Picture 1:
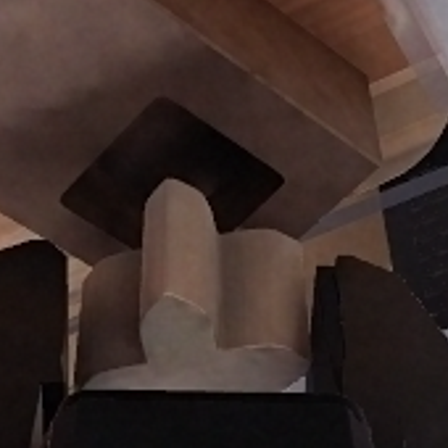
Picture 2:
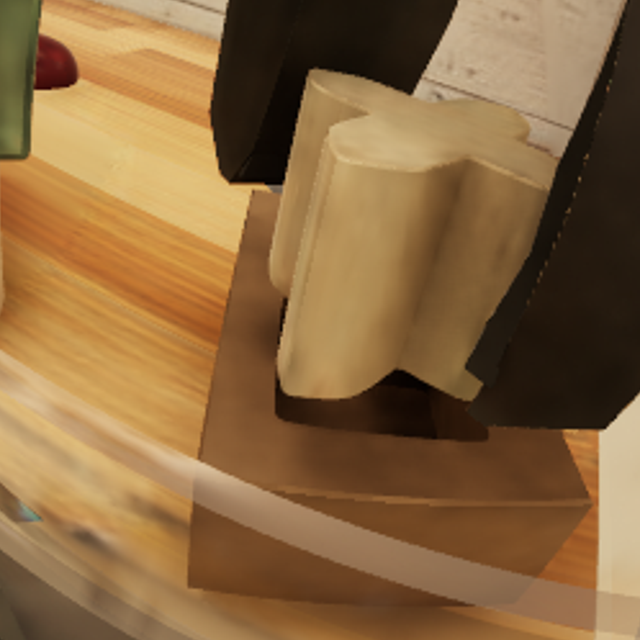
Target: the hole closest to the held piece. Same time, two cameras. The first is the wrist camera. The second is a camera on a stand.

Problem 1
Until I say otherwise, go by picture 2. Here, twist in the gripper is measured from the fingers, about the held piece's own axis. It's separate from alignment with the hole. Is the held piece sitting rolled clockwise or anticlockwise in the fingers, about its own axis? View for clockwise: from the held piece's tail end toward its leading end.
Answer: clockwise
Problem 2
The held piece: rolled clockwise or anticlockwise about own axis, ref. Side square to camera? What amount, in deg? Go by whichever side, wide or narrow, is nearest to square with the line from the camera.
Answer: 22.3° anticlockwise
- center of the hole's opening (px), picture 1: [171, 190]
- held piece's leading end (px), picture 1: [191, 264]
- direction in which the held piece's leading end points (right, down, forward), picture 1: [-0.02, -0.63, 0.78]
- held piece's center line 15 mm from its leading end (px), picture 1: [190, 334]
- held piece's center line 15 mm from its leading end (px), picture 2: [420, 211]
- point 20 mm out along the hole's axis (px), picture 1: [169, 277]
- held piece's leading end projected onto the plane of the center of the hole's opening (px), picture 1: [191, 219]
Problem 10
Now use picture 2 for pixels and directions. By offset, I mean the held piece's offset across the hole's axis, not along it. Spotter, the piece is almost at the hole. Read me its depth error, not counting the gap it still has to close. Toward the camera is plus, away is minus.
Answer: +6.4 mm
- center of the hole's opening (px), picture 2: [377, 364]
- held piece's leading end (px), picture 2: [383, 327]
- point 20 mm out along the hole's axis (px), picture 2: [421, 234]
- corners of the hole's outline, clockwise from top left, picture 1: [160, 91], [289, 179], [181, 279], [54, 201]
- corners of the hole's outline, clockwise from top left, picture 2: [282, 293], [454, 320], [492, 443], [273, 420]
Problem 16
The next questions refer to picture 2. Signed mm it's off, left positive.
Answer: 0.7 mm
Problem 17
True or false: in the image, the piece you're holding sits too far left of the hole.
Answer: True
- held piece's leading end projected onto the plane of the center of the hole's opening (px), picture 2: [362, 393]
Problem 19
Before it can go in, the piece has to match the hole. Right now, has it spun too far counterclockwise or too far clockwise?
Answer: counterclockwise
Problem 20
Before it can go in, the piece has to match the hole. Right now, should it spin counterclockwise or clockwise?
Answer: clockwise
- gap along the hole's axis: 10.6 mm
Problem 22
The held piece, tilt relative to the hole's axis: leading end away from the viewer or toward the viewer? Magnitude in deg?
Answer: 0.5° away
